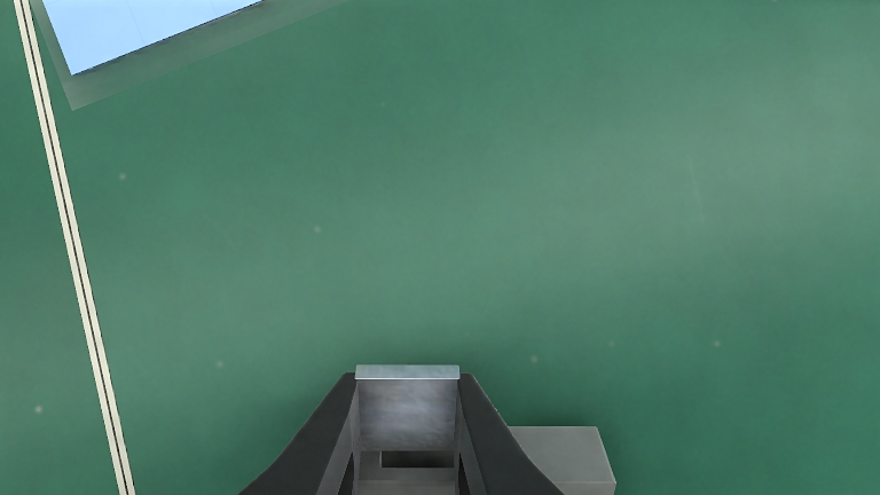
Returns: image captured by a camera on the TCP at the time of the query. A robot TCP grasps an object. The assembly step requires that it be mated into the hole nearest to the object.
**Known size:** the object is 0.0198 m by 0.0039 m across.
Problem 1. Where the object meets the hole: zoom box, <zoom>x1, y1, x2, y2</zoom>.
<zoom>270, 235, 530, 495</zoom>
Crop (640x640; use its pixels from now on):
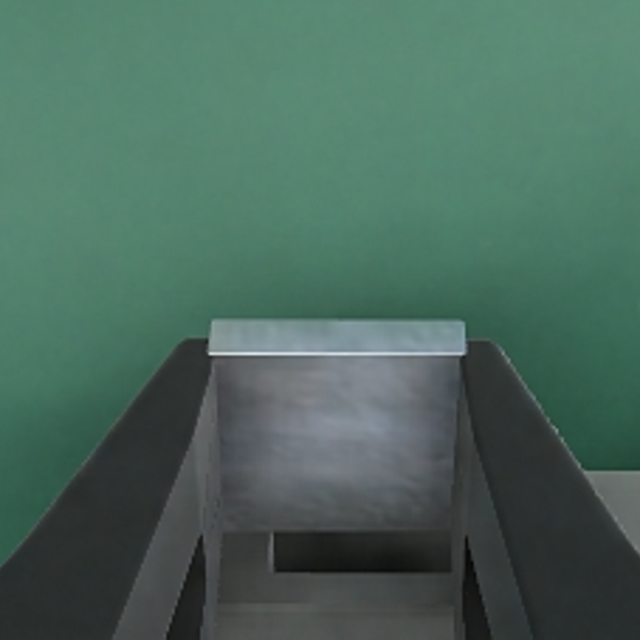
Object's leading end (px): (338, 513)
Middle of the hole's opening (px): (398, 545)
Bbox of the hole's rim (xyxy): [266, 518, 530, 573]
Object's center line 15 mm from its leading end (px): (337, 382)
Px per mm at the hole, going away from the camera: 9.6
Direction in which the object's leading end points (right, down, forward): [-0.03, 0.86, 0.50]
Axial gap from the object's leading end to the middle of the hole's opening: 1.2 mm
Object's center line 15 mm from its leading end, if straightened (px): (336, 377)
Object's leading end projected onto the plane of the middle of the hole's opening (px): (338, 523)
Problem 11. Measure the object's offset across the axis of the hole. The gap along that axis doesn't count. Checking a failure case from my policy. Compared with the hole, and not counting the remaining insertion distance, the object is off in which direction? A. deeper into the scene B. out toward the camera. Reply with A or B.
A
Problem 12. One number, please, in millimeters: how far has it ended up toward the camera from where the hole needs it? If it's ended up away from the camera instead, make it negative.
-2.4 mm
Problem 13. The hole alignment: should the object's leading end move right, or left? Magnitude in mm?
Right, 5.1 mm
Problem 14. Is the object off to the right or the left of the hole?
It's off to the left.
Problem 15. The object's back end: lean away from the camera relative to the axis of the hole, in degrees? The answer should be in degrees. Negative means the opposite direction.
-2
